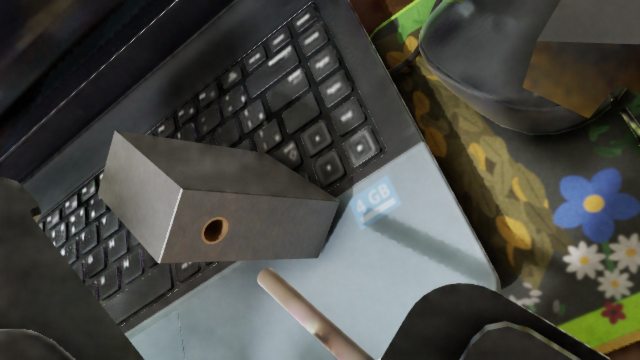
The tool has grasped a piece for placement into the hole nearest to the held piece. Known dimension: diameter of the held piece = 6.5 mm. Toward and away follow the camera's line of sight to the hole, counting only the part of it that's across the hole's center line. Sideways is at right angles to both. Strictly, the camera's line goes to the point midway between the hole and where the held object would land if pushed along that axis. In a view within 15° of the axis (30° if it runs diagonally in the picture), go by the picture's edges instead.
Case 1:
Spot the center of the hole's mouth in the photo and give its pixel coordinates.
[215, 230]
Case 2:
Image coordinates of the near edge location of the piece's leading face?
[258, 270]
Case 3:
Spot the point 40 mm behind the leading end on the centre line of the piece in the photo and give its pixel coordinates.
[338, 343]
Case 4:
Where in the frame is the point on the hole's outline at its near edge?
[208, 224]
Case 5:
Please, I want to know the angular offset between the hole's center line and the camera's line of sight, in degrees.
43.0 degrees
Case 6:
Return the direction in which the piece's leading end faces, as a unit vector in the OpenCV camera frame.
[-0.59, -0.35, 0.72]
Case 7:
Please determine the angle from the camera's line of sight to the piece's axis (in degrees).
44.8 degrees
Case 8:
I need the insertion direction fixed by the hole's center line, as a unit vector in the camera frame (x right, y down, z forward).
[-0.64, -0.40, 0.66]
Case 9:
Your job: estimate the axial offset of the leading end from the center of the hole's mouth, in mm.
22.8 mm
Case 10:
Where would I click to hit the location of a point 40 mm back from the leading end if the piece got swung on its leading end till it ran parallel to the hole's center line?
[343, 347]
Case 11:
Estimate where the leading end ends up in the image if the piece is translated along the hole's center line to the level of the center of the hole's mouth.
[228, 242]
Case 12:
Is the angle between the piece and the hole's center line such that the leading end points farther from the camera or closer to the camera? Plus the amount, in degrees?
Farther, 5.0 degrees
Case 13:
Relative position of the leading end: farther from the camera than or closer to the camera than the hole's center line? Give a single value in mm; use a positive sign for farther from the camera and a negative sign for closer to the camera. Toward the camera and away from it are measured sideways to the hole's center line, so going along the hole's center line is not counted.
+8.7
